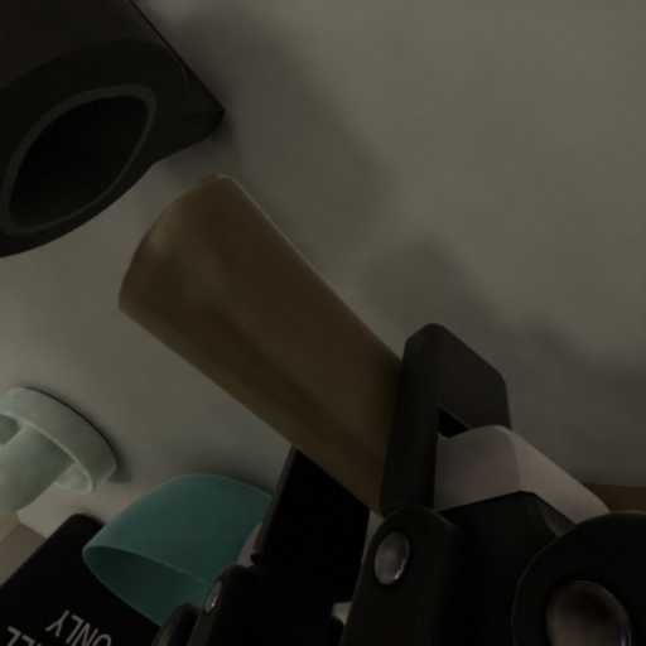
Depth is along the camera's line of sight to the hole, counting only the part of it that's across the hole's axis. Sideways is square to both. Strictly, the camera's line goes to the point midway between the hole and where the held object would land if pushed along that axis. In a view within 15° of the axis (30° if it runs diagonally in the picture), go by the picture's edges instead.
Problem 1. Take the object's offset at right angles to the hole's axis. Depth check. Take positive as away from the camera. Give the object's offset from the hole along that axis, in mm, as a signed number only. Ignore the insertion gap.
-15.7

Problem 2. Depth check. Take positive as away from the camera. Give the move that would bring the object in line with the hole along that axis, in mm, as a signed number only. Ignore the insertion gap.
+15.7

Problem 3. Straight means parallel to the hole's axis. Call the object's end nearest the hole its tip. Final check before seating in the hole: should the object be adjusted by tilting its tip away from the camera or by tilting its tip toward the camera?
It should be adjusted by tilting its tip 6° toward the camera.

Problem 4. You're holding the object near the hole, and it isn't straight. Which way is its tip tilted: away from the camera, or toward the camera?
away

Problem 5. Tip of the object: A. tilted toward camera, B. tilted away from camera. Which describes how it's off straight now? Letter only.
B

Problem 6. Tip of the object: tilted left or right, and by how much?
Left by 4°
